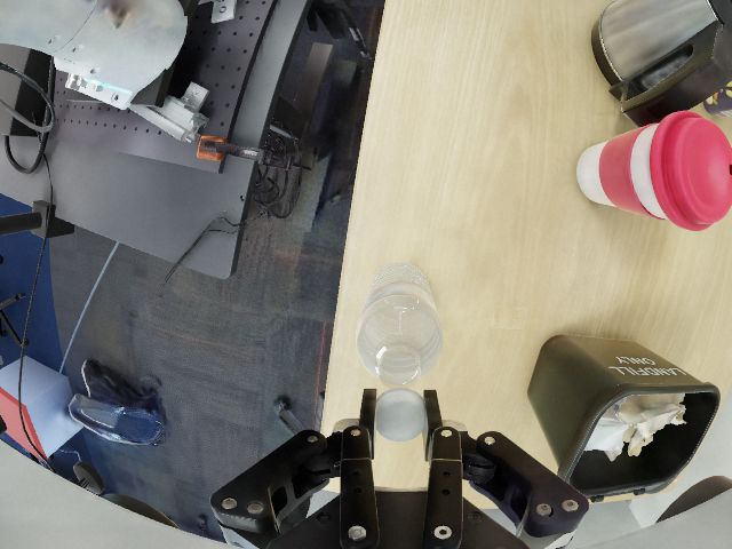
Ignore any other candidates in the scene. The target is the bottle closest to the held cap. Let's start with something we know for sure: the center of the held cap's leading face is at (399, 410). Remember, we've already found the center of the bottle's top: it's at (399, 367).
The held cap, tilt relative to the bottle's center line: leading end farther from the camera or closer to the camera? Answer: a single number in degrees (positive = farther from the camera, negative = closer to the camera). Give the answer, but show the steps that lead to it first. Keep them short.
Leading end at (399, 410)
10 mm back along its center line: (400, 420)
If it were straight, that would be at (399, 421)
The difference has a component of 0.9 px closer to the camera
At about 1.5 px/mm, that's 0.9 / 1.5 = 0.6 mm
Its back end leans asin(0.6 / 10) = 3° that way, so its leading end points farther from the camera
Answer: 3
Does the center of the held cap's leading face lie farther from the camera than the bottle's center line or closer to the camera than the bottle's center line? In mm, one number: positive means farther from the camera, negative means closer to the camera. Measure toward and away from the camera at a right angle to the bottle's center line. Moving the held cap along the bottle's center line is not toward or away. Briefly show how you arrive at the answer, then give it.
Leading end at (399, 410), bottle at (399, 367)
Gap along the axis ≈ 31.0 mm
Pushed straight on, it lands at (400, 382)
Its miss has a component of 15.2 px farther from the camera
Scale that way ≈ 1.4 px/mm
Offset = 15.2 / 1.4 = 10.9 mm
Answer: 10.9
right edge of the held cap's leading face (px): (426, 410)
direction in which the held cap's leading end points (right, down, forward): [0.08, -0.16, 0.98]
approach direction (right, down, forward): [0.09, -0.22, 0.97]
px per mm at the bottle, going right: 1.6
